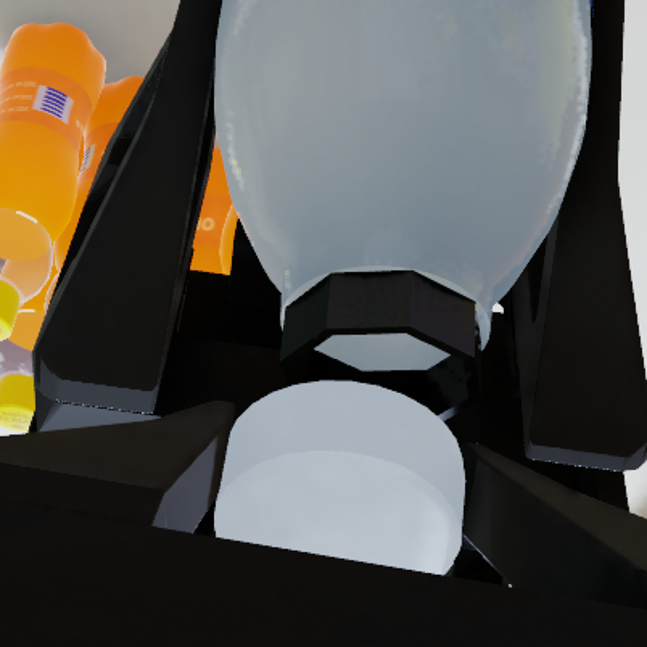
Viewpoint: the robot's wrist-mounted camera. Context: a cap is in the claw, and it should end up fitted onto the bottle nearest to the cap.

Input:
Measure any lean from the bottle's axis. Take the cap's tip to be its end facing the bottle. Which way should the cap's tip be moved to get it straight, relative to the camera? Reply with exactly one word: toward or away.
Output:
toward
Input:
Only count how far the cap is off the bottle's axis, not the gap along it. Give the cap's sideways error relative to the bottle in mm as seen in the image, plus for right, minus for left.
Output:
-3.6 mm
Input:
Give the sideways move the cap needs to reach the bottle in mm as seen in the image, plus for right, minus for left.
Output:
+3.6 mm
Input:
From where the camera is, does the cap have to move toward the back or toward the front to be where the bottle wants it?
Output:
front
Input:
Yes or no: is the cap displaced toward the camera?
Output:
No
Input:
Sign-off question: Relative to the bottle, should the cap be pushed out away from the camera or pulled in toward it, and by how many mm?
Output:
In toward the camera, 9.9 mm
